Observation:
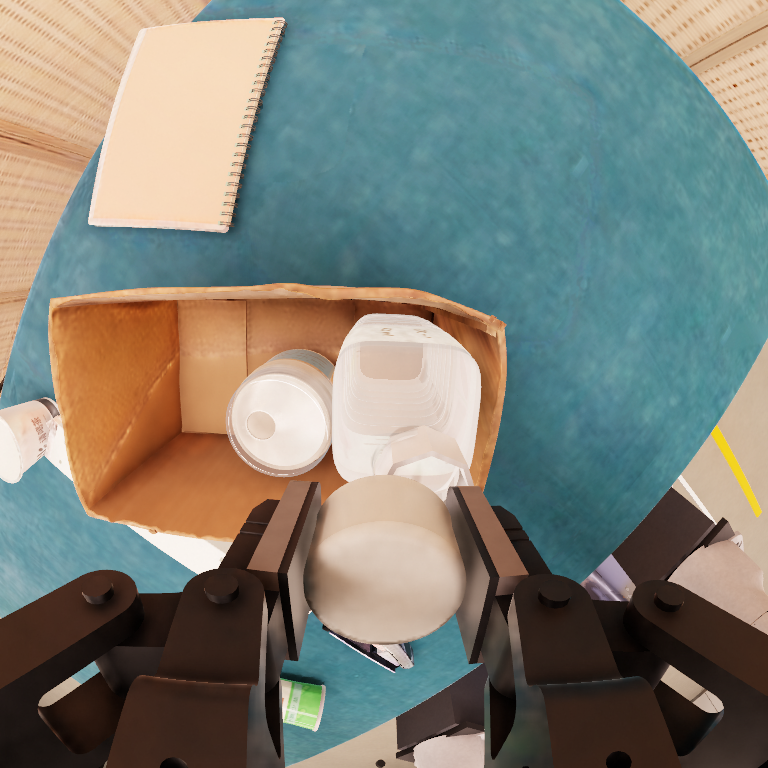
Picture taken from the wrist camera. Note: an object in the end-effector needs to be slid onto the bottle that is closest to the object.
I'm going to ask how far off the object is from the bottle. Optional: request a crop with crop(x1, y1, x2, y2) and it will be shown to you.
crop(170, 330, 520, 680)
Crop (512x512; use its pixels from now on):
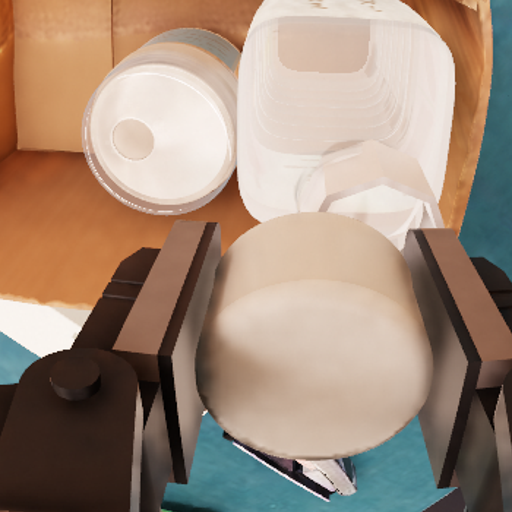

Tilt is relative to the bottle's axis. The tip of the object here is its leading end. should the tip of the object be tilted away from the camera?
no

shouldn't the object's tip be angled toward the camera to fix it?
yes

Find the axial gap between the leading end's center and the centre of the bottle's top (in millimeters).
11.8 mm

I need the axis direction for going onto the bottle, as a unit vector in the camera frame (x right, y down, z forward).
[-0.01, -0.25, 0.97]

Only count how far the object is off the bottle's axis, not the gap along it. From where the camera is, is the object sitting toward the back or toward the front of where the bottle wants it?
back

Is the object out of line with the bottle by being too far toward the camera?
No

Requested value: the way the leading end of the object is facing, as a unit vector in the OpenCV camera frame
[-0.01, -0.20, 0.98]

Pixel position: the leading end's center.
(312, 301)

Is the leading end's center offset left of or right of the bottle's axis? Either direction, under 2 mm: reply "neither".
left

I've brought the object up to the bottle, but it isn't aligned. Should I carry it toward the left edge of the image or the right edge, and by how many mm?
The right edge, 11.6 mm

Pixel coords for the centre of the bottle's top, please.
(376, 245)

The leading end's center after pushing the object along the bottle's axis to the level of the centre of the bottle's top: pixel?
(311, 262)

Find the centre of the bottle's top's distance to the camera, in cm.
10.4 cm
